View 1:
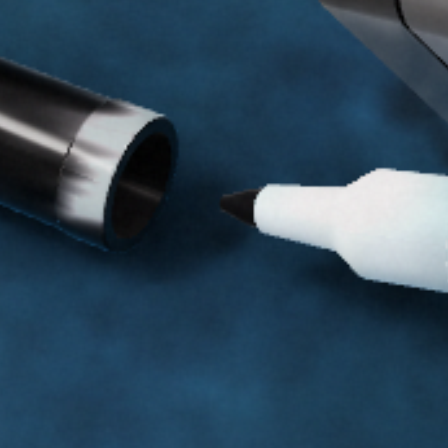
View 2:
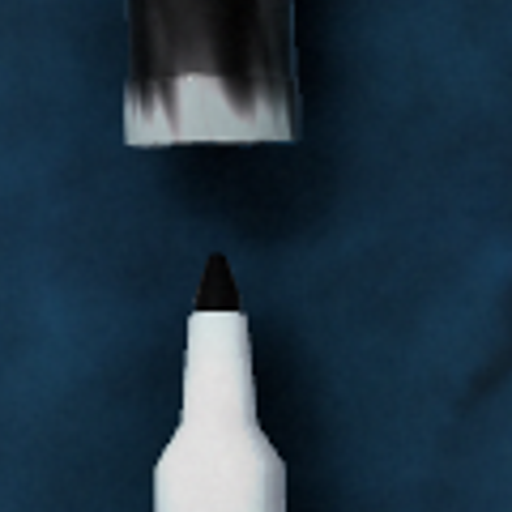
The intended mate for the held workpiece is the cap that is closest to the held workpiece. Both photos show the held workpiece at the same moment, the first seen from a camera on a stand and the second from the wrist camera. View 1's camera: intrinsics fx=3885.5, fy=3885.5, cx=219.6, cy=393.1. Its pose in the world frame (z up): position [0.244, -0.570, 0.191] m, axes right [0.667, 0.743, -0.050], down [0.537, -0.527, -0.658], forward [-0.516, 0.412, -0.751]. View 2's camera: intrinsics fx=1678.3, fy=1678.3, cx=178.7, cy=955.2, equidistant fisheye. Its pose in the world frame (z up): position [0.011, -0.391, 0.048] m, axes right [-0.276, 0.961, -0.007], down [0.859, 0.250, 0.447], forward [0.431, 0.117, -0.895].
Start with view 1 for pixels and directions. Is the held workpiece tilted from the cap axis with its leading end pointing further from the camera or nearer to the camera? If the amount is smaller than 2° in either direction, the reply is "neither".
Further

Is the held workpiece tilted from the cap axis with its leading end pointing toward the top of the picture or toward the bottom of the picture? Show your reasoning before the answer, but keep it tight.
Leading end at [223, 203]
20 mm back along its center line: [376, 224]
If it were straight, that would be at [386, 267]
The difference has a component of 36.1 px toward the top of the picture
At about 9.53 px/mm, that's 36.1 / 9.53 = 3.8 mm
Its rear end leans asin(3.8 / 20) = 11° that way, so its leading end points toward the bottom of the picture
Final answer: Down

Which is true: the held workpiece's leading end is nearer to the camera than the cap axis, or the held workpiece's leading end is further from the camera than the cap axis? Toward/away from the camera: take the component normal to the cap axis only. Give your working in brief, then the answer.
View 1: leading end at [223, 203], cap at [141, 185]
View 2: leading end at [216, 255], cap at [212, 144]
Let g be the gap along the axis, d the offset away from view 1's camera, and s the offset downward in view 1
s ≈ -1.5 mm
In view 1 it looks 8.9 mm out along the axis: 0.91 g + 0.41 d = 8.9
In view 2 it looks 0.2 mm across the axis (right is positive): 0.62 d - 0.79 s = 0.2
Solving: g = 10.5 mm, d = -1.6 mm
Final answer: Nearer

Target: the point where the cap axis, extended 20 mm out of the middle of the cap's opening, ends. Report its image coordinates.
[300, 248]

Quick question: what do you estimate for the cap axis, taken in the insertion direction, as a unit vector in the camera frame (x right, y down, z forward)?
[-0.86, -0.36, 0.37]

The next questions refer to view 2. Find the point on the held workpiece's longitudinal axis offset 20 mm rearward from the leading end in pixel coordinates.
[220, 466]

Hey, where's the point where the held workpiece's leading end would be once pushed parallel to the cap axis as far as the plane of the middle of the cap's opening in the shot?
[214, 144]

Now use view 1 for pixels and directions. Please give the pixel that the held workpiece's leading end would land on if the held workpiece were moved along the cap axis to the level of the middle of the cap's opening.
[141, 170]
